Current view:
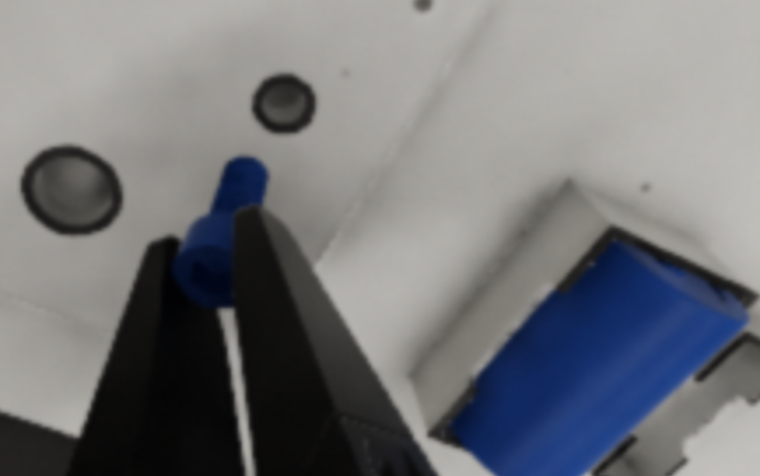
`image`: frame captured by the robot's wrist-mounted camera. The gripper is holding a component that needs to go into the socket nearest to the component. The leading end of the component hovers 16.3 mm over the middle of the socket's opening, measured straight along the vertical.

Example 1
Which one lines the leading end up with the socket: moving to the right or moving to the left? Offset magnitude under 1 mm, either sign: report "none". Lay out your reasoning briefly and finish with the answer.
Leading end at [246, 173], socket at [284, 105]
Gap along the axis ≈ 16.3 mm
Pushed straight in, it lands at [246, 137]
Its miss has a component of 40.4 px to the left
Scale that way ≈ 4.95 px/mm
Offset = 40.4 / 4.95 = 8.2 mm
Final answer: right
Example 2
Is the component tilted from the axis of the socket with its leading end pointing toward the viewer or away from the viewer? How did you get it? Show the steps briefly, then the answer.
Leading end at [246, 173]
20 mm back along its center line: [226, 241]
If it were straight, that would be at [246, 230]
The difference has a component of 10.6 px away from the viewer
At about 5.4 px/mm, that's 10.6 / 5.4 = 2.0 mm
Its tail end leans asin(2.0 / 20) = 6° that way, so its leading end points toward the viewer
Final answer: toward
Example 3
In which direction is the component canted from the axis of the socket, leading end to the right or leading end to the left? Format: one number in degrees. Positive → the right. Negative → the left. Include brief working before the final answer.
Leading end at [246, 173]
20 mm back along its center line: [226, 241]
If it were straight, that would be at [246, 230]
The difference has a component of 21.9 px to the left
At about 6.35 px/mm, that's 21.9 / 6.35 = 3.4 mm
Its tail end leans asin(3.4 / 20) = 10° that way, so its leading end points to the right
Final answer: 10
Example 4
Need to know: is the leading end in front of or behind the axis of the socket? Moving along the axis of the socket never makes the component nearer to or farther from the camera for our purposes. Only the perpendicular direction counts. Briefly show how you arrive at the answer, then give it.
Leading end at [246, 173], socket at [284, 105]
Gap along the axis ≈ 16.3 mm
Pushed straight in, it lands at [246, 137]
Its miss has a component of 28.9 px away from the viewer
Scale that way ≈ 4.58 px/mm
Offset = 28.9 / 4.58 = 6.3 mm
Final answer: behind
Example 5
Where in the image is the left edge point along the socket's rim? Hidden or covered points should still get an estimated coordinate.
[261, 107]
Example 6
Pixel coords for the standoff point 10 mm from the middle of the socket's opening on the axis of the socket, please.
[287, 124]
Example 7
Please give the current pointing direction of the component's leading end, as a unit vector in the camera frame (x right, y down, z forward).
[0.18, -0.55, 0.82]
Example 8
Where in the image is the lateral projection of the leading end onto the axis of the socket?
[289, 138]
